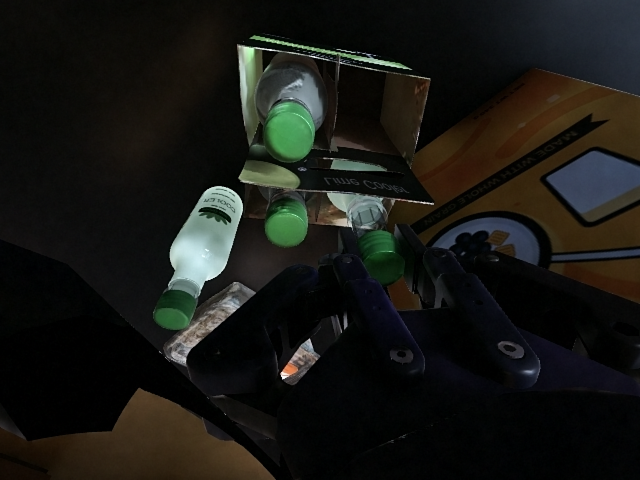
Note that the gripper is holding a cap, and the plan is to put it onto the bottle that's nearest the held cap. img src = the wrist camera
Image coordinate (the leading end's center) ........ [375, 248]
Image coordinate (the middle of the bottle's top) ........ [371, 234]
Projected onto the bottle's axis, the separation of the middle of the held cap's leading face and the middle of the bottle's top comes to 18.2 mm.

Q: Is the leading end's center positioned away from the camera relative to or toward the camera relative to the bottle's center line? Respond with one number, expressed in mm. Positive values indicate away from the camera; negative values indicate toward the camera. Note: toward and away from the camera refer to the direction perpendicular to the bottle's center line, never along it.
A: -4

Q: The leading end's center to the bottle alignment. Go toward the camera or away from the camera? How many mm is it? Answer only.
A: Away, 4 mm

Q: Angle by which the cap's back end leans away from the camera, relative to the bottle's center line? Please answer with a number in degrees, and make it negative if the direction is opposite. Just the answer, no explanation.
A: +1

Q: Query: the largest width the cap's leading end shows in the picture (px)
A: 48 px

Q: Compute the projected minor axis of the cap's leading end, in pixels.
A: 36 px

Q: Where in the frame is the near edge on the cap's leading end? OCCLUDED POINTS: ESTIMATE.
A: [369, 230]

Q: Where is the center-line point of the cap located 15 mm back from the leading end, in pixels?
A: [381, 267]

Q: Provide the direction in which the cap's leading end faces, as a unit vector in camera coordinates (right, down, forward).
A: [-0.06, -0.60, 0.80]

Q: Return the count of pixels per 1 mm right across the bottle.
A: 1.7

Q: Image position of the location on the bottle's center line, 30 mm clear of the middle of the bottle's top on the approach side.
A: [381, 267]

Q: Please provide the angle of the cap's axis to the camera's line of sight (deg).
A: 40 degrees

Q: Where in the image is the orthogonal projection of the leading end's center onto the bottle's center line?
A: [377, 253]

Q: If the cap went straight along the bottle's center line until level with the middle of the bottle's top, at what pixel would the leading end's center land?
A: [369, 230]
